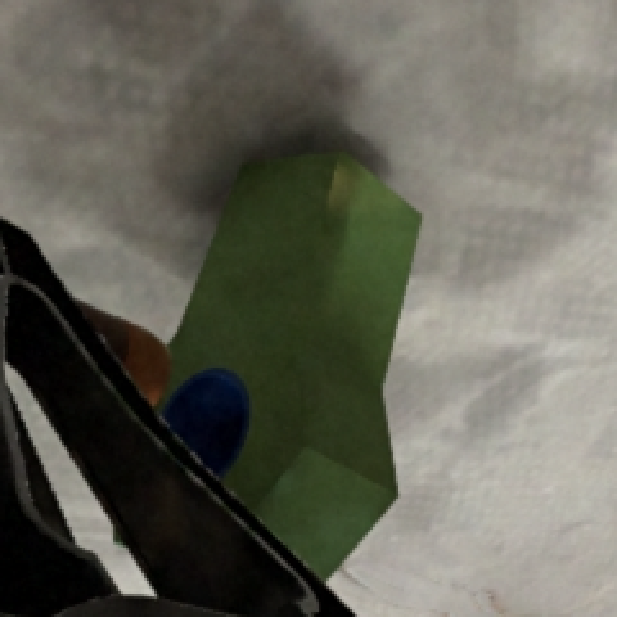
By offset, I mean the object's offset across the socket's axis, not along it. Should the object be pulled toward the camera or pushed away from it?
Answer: pulled
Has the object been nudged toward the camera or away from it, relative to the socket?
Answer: Away from it
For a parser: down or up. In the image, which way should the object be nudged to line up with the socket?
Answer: down
